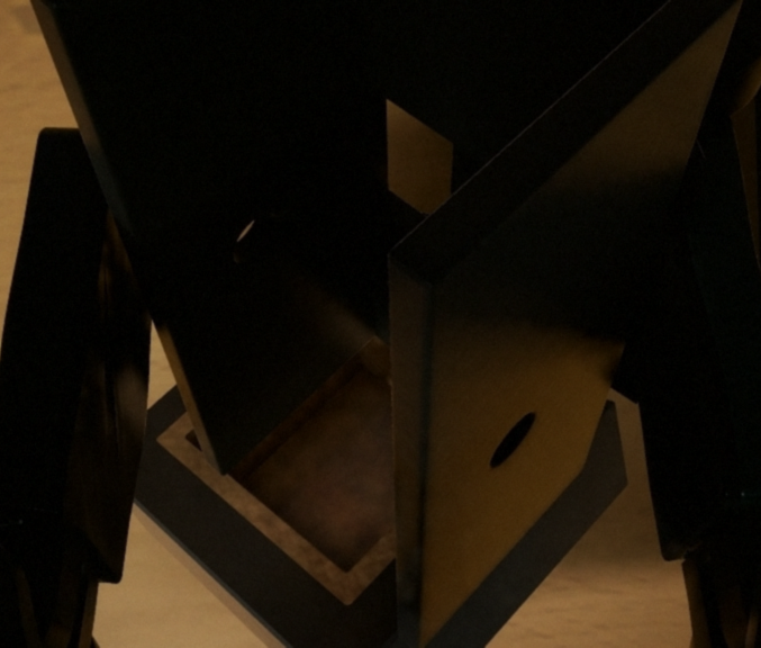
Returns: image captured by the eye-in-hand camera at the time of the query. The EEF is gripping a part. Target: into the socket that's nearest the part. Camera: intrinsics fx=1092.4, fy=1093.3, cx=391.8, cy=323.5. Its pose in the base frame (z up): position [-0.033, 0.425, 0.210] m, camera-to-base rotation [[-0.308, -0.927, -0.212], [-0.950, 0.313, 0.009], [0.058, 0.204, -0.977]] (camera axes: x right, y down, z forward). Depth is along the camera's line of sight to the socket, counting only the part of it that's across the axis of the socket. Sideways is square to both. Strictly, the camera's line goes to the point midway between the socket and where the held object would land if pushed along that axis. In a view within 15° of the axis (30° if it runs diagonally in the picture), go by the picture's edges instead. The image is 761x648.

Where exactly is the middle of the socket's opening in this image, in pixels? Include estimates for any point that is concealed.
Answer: [340, 423]
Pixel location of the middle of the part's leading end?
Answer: [394, 466]
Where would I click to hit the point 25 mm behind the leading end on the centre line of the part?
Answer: [390, 369]
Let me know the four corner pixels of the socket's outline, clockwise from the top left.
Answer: [183, 437], [334, 299], [507, 407], [346, 574]
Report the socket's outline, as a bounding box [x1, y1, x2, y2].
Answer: [183, 299, 507, 574]
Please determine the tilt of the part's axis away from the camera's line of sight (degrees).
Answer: 23.8
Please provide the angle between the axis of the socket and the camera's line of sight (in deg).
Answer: 39.2
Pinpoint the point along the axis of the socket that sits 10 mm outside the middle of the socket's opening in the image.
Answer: [319, 380]
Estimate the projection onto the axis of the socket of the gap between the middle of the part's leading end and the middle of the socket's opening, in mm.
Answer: 10.1
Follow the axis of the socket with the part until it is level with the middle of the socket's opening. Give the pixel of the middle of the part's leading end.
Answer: [412, 507]
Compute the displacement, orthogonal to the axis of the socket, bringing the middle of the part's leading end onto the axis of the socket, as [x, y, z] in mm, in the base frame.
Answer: [9.8, 6.5, -14.4]
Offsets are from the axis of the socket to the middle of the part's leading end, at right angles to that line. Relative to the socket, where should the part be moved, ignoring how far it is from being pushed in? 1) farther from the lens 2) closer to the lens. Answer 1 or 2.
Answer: 1
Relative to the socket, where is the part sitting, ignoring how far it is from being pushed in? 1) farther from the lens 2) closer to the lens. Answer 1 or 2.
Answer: 2
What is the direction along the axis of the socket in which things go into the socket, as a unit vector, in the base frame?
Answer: [-0.82, -0.03, -0.57]
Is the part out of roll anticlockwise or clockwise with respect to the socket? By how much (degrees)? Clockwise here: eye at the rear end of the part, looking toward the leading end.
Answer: 1.4° anticlockwise
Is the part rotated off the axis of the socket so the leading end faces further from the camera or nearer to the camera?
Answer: further
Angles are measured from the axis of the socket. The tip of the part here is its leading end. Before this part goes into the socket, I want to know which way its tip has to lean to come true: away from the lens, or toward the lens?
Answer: Toward the lens
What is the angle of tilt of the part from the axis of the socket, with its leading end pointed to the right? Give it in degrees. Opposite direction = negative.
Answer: -8.4
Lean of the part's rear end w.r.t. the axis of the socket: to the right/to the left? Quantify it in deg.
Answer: 8.4° right
